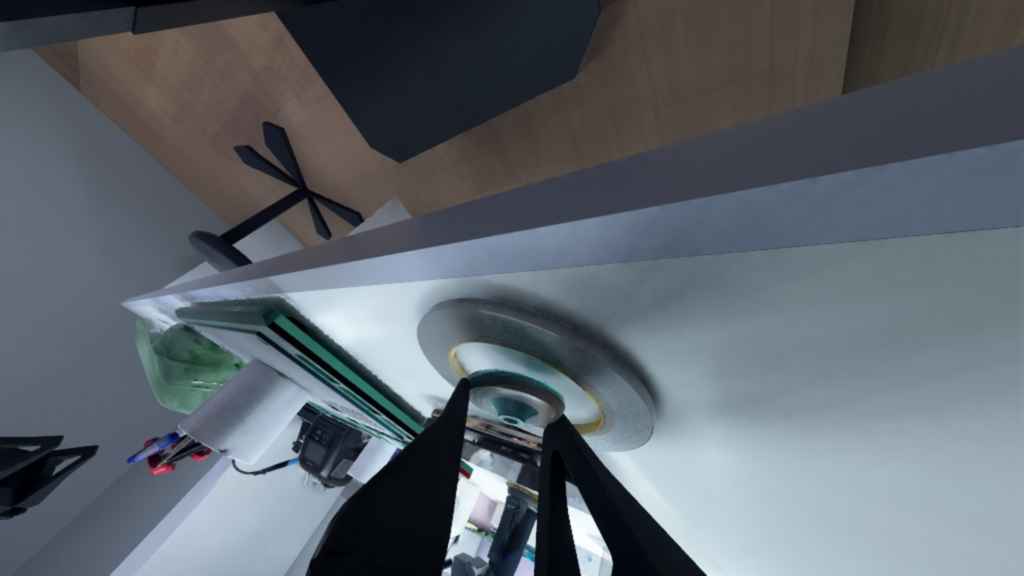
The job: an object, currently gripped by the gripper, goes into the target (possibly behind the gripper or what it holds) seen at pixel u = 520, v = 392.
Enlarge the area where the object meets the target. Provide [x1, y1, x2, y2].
[360, 140, 740, 520]
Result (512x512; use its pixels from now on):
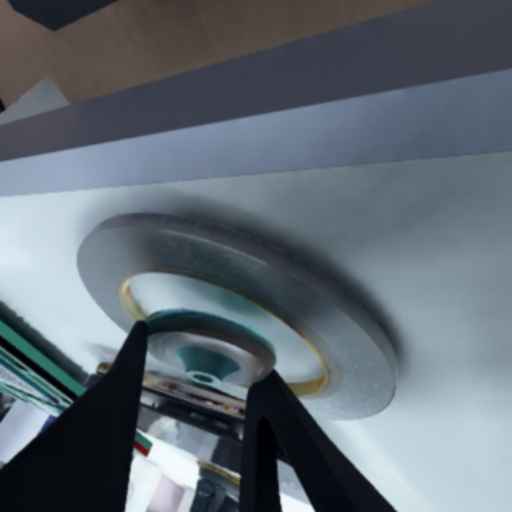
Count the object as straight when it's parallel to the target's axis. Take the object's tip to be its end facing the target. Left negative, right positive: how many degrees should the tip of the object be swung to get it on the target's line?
10.7°
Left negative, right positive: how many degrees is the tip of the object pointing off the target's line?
-10.7°
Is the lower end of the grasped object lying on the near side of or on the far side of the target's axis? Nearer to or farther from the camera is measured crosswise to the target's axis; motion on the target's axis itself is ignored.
Near side
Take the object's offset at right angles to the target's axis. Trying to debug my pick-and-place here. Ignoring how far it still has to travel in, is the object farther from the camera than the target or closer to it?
Closer
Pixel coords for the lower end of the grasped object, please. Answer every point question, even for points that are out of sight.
(210, 335)
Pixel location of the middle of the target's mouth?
(216, 340)
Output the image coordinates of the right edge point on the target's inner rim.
(318, 391)
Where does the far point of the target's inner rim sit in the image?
(202, 370)
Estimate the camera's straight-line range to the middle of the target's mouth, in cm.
15.9 cm
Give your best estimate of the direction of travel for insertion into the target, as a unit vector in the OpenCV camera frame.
[0.40, -0.69, 0.60]
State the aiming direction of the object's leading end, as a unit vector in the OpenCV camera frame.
[0.23, -0.75, 0.62]
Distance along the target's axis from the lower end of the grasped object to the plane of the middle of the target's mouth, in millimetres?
6 mm
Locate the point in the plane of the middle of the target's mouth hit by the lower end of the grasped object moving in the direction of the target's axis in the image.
(217, 319)
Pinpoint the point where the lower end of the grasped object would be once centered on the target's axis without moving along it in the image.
(209, 355)
